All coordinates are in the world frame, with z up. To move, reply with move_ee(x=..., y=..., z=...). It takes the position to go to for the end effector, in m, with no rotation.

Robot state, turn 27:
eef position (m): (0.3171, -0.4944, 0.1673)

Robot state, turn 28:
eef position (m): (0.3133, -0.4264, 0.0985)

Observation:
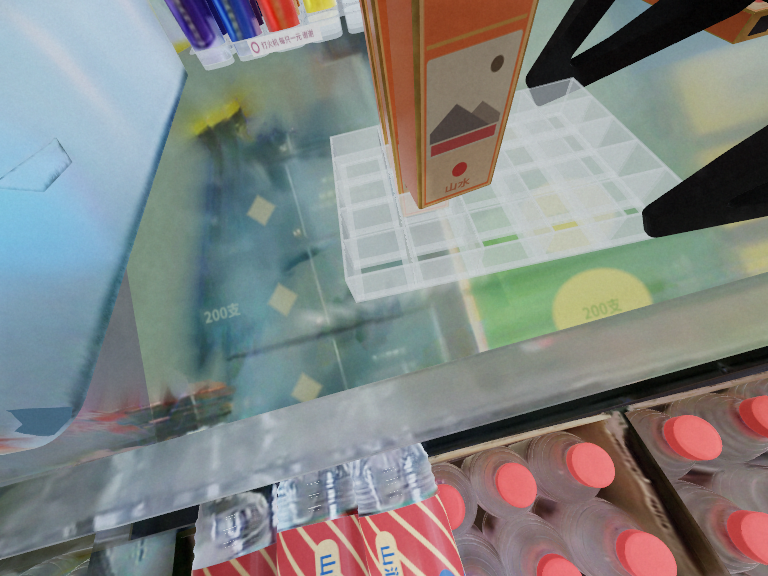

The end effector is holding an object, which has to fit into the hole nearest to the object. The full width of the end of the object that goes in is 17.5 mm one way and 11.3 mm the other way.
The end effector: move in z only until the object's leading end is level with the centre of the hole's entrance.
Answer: move_ee(x=0.3133, y=-0.4264, z=0.0785)
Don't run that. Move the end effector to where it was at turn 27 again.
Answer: move_ee(x=0.3171, y=-0.4944, z=0.1673)
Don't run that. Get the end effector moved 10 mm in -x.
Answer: move_ee(x=0.3033, y=-0.4264, z=0.0985)
